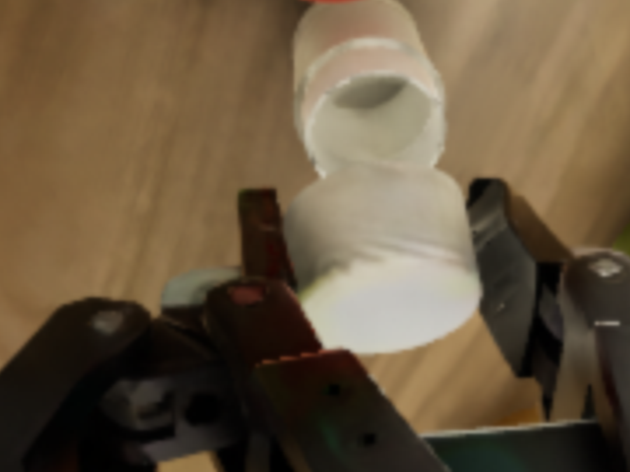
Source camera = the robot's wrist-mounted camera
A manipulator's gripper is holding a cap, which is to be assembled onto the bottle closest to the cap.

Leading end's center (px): (373, 217)
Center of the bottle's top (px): (376, 136)
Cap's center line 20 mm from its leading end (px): (389, 314)
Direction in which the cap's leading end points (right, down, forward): [-0.03, -0.76, 0.64]
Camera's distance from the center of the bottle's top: 19.1 cm
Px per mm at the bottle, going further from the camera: 4.2
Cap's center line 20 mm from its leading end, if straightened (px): (384, 285)
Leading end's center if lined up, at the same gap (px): (391, 213)
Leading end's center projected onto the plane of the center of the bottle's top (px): (361, 139)
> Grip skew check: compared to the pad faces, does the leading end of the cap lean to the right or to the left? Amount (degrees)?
Left, 1°
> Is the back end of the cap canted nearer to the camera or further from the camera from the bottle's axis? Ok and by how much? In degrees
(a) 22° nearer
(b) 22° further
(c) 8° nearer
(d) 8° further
b
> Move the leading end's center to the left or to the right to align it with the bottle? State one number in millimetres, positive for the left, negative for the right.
-3.2
